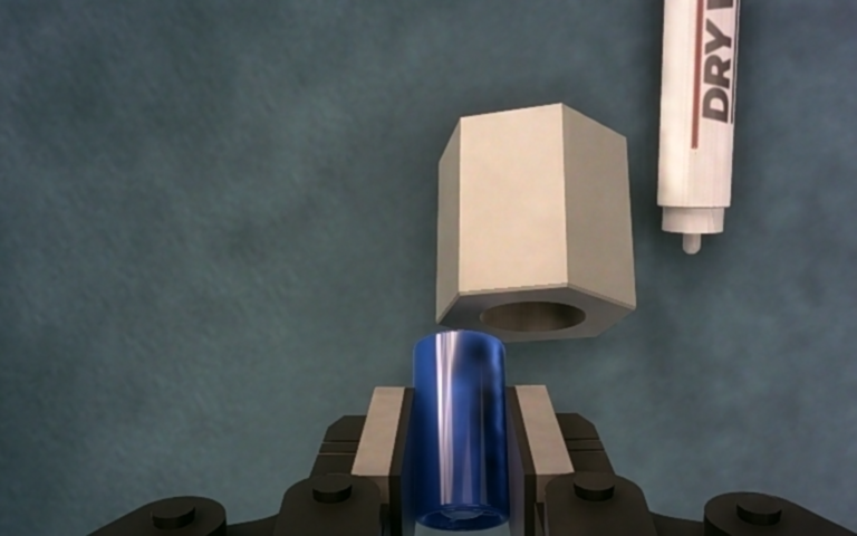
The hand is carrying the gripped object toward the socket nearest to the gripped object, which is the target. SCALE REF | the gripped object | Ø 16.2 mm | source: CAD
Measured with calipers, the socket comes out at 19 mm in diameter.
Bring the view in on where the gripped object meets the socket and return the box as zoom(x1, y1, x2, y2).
zoom(220, 56, 700, 536)
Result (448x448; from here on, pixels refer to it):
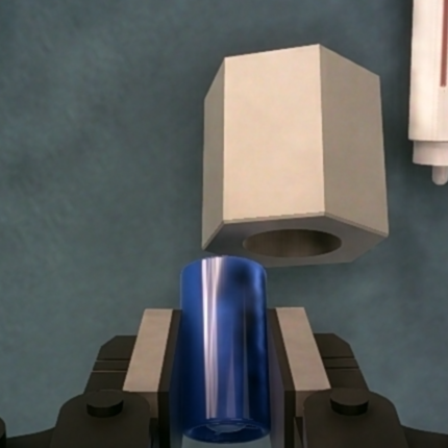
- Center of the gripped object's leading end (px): [223, 274]
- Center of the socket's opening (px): [292, 244]
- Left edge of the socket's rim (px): [242, 244]
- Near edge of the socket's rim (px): [294, 229]
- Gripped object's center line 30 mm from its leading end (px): [226, 432]
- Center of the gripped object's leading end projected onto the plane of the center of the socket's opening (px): [223, 243]
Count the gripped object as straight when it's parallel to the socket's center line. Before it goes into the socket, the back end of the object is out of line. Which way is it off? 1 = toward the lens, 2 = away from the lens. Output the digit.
1
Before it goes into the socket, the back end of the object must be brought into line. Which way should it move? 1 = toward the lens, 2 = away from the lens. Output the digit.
2
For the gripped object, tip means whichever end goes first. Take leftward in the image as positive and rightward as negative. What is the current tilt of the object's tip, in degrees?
2°
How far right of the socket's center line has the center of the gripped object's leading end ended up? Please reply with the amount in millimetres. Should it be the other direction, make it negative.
-13
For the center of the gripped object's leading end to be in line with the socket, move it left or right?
Right
